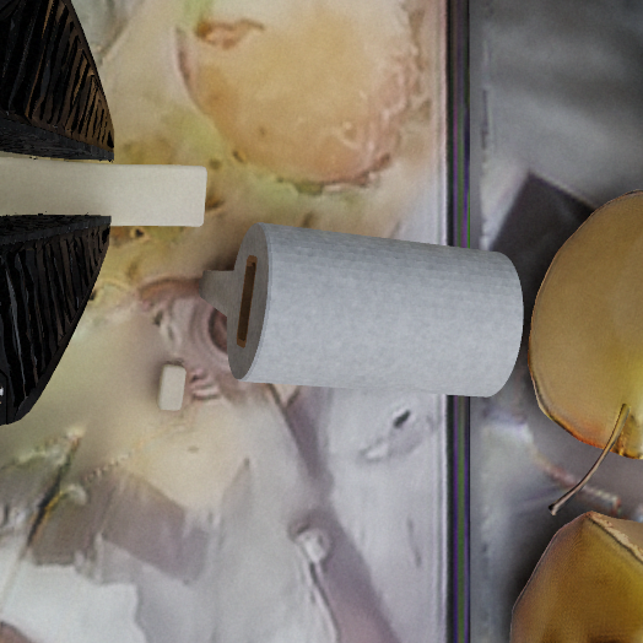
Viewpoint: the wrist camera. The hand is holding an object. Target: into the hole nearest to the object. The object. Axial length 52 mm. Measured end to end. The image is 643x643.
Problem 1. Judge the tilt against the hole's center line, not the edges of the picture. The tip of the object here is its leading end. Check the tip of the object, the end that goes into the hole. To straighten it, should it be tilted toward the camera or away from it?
Away from it

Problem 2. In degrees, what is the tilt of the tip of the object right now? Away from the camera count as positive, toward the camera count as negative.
-2°

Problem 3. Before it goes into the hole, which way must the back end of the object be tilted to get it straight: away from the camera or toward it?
The back end must be tilted 2° toward the camera.

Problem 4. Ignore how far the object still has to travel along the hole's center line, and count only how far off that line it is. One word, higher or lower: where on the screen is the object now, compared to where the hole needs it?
higher

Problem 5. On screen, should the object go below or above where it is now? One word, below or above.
below

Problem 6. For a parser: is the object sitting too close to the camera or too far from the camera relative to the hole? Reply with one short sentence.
It is too far from the camera.

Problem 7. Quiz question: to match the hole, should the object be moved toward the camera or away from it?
Toward it

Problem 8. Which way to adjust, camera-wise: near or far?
Near.

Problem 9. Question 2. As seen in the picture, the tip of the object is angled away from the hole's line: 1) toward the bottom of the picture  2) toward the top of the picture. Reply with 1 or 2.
2

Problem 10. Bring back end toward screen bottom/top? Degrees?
Toward screen top, 5°
